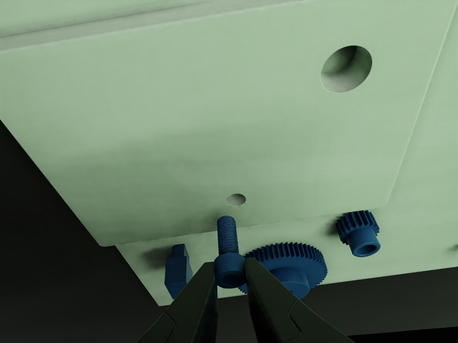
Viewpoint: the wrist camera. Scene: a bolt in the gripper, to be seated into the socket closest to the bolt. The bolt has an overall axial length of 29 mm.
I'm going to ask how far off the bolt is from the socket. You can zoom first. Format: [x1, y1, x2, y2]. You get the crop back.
[150, 150, 280, 280]
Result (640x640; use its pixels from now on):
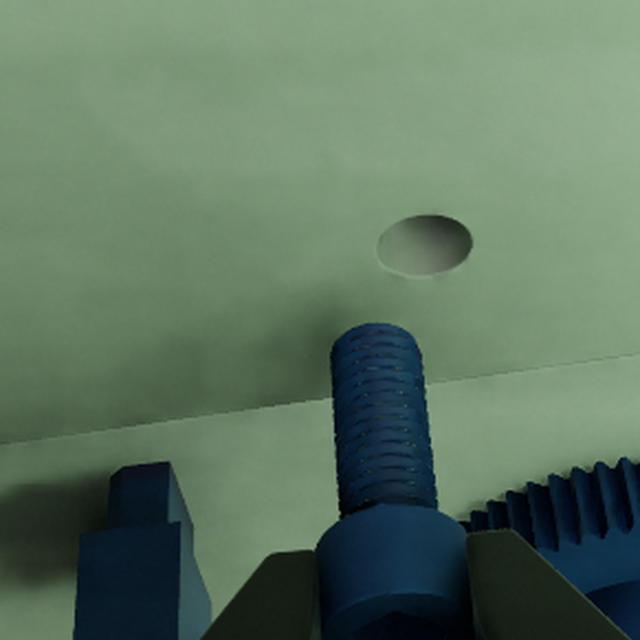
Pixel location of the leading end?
(375, 353)
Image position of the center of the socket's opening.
(424, 247)
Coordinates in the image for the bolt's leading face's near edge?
(371, 322)
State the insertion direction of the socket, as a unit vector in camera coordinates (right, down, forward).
[-0.08, -0.70, 0.71]
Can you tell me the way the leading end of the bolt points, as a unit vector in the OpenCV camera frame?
[-0.08, -0.64, 0.76]
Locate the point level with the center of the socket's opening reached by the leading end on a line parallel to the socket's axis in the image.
(366, 251)
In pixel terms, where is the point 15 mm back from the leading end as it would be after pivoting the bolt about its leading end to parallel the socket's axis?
(388, 500)
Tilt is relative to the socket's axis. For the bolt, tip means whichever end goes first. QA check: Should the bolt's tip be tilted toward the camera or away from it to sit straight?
The tip should be tilted 5° toward the camera.
